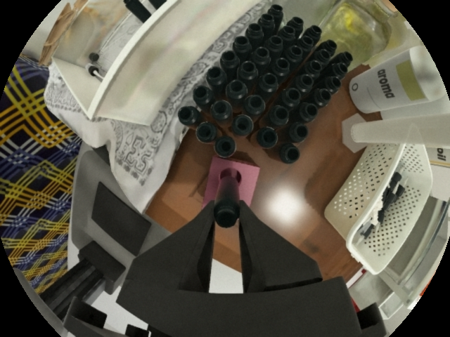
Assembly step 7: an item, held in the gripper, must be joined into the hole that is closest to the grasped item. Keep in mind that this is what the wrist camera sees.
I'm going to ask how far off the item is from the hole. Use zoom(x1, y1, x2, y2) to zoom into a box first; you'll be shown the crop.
zoom(190, 140, 290, 240)
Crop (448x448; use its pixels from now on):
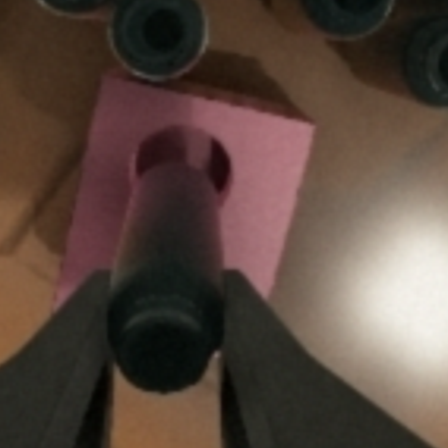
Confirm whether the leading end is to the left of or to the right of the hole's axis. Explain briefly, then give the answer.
Leading end at [174, 202], hole at [180, 176]
Gap along the axis ≈ 5.2 mm
Pushed straight in, it lands at [175, 197]
Its miss has a component of 5.3 px to the left
Scale that way ≈ 4.53 px/mm
Offset = 5.3 / 4.53 = 1.2 mm
Final answer: left
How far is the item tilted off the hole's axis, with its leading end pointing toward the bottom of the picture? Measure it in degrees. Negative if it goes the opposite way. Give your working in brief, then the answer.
Leading end at [174, 202]
50 mm back along its center line: [166, 311]
If it were straight, that would be at [160, 281]
The difference has a component of 30.5 px toward the bottom of the picture
At about 6.19 px/mm, that's 30.5 / 6.19 = 4.9 mm
Its back end leans asin(4.9 / 50) = 6° that way, so its leading end points toward the top of the picture
Final answer: -6
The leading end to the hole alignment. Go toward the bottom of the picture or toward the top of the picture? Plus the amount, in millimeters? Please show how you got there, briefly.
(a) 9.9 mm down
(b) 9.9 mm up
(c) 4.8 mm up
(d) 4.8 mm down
Leading end at [174, 202], hole at [180, 176]
Gap along the axis ≈ 5.2 mm
Pushed straight in, it lands at [175, 197]
Its miss has a component of 21.0 px toward the bottom of the picture
Scale that way ≈ 4.4 px/mm
Offset = 21.0 / 4.4 = 4.8 mm
Final answer: c
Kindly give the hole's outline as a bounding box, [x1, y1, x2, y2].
[129, 124, 232, 225]
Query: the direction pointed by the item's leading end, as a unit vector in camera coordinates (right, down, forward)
[0.05, -0.23, 0.97]
